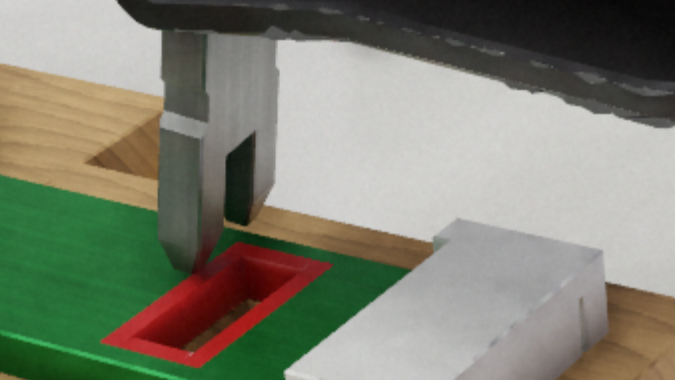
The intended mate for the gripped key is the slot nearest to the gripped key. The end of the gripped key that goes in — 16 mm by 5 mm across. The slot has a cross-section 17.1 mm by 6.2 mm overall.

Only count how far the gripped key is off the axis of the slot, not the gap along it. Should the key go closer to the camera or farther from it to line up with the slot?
Closer
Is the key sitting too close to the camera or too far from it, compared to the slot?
Too far
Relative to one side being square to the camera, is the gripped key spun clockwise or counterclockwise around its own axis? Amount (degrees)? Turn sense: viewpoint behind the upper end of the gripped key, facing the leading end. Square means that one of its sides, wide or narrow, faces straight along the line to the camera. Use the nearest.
Clockwise, 28°
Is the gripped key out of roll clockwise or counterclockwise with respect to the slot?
Counterclockwise
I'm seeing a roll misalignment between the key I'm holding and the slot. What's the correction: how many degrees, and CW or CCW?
7° CW
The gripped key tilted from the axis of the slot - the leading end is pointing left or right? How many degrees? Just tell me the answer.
Left, 7°
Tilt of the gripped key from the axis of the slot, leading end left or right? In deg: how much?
Left, 7°
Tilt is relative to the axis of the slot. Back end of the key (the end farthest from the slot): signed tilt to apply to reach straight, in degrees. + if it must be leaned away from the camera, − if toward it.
5°
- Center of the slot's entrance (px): (218, 302)
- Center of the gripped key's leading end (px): (215, 243)
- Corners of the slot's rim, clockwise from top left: (138, 335), (243, 258), (296, 271), (192, 349)
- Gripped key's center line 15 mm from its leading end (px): (219, 114)
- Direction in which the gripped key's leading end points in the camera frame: [-0.05, 0.88, 0.48]
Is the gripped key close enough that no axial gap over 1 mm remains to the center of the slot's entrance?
Yes
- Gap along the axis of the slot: 0.6 mm
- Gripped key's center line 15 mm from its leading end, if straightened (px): (199, 109)
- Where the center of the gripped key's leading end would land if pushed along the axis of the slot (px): (216, 249)
